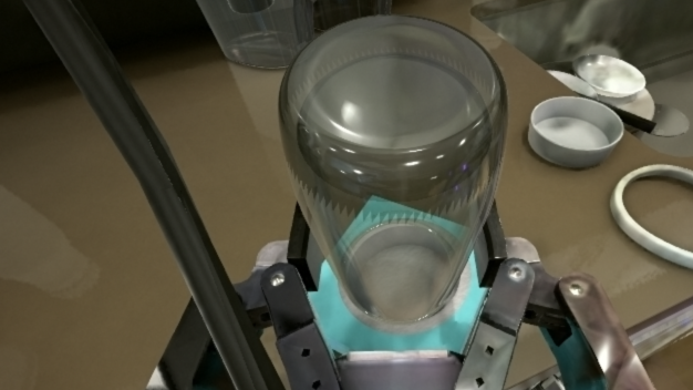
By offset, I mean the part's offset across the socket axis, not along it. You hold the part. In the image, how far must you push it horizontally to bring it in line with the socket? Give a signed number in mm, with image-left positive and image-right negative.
-3.0 mm

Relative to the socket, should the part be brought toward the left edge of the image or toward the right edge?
It should be brought toward the right edge.

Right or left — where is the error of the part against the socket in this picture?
Left

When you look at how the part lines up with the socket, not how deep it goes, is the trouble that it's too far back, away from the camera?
No

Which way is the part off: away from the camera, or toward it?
toward

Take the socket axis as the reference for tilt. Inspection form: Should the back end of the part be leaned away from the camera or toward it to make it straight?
The back end should be leaned 8.7° away from the camera.

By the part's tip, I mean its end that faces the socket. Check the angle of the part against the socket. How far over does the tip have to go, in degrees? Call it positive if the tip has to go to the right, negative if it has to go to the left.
+2.8°

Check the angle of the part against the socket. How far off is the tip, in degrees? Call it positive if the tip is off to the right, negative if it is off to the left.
-2.8°

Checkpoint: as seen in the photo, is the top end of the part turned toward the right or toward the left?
right
